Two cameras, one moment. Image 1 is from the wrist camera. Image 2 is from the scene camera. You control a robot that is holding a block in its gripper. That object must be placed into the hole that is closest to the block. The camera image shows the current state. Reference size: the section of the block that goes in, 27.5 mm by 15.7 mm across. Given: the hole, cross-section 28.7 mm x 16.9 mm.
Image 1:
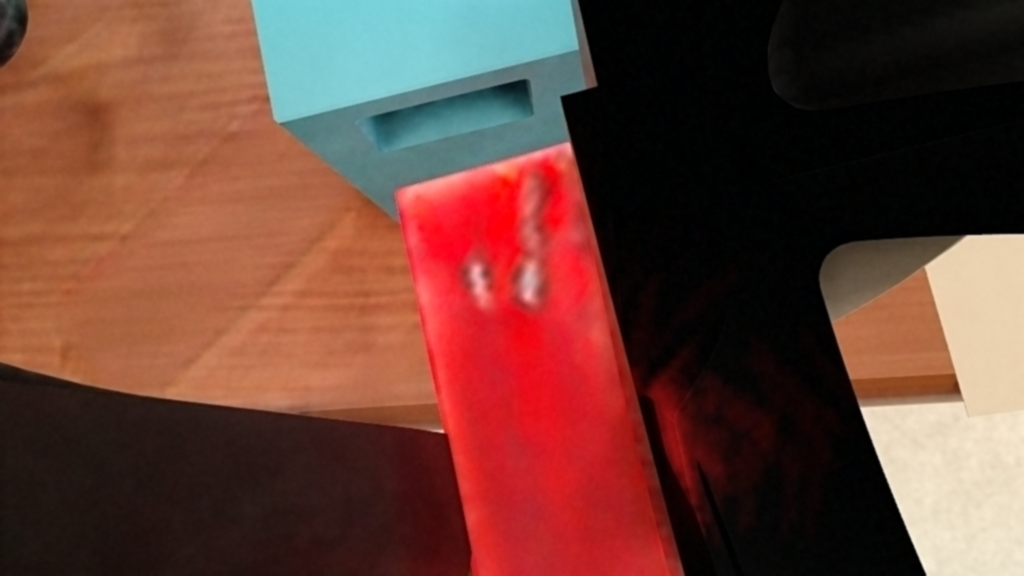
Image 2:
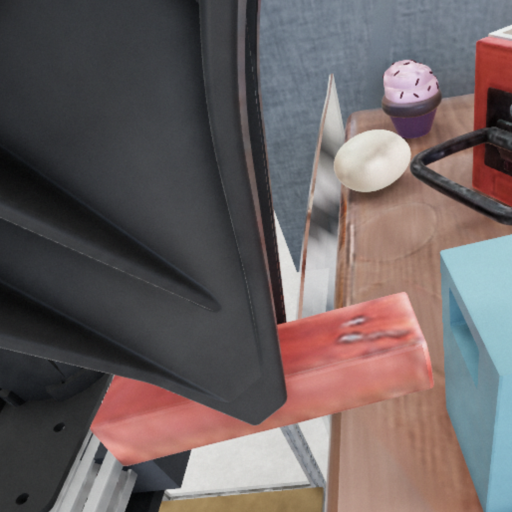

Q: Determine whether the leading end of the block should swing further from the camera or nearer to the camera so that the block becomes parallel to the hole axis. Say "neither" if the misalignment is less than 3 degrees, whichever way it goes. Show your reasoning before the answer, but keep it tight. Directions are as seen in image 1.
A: Leading end at (492, 172)
50 mm back along its center line: (564, 499)
If it were straight, that would be at (567, 502)
The difference has a component of 3.2 px further from the camera
At about 1.52 px/mm, that's 3.2 / 1.52 = 2.1 mm
Its rear end leans asin(2.1 / 50) = 2° that way, so its leading end points nearer to the camera
So: neither
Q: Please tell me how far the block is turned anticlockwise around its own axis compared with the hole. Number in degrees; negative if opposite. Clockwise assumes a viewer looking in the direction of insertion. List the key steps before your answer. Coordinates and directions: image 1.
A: Across its leading end, its midline runs from (410, 195) to (580, 148)
Matched to the hole, that would run from (405, 193) to (581, 152)
So it's rolled about 9° anticlockwise
So: 9
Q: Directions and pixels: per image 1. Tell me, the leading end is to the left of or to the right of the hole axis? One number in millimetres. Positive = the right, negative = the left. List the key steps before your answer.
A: Leading end at (492, 172), hole at (449, 118)
Gap along the axis ≈ 13.7 mm
Pushed straight in, it lands at (473, 89)
Its miss has a component of 30.0 px to the right
Scale that way ≈ 6.18 px/mm
Offset = 30.0 / 6.18 = 4.9 mm
So: 4.9
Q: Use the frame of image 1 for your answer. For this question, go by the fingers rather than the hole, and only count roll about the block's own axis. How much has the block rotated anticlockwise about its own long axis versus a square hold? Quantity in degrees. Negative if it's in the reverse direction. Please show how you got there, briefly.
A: Across its leading end, its midline runs from (410, 195) to (580, 148)
Square in the fingers, that would run from (409, 195) to (580, 149)
So it's rolled about 2° anticlockwise
So: 2
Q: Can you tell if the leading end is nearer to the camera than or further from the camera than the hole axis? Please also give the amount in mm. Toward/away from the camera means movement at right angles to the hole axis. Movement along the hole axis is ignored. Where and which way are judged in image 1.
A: 9.4 mm nearer
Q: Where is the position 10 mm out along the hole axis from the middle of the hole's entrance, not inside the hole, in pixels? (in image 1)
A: (462, 174)
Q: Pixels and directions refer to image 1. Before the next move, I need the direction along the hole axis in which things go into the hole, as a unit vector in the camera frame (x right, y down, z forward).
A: [-0.22, -0.97, 0.11]
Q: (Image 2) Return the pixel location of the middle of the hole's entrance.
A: (462, 337)
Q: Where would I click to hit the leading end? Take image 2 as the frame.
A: (420, 337)
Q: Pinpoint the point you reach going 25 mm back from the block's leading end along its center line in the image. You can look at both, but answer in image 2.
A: (333, 359)
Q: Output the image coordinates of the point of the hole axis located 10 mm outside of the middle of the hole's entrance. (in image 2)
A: (430, 344)
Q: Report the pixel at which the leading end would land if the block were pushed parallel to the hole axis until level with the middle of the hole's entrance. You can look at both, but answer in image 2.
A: (468, 326)
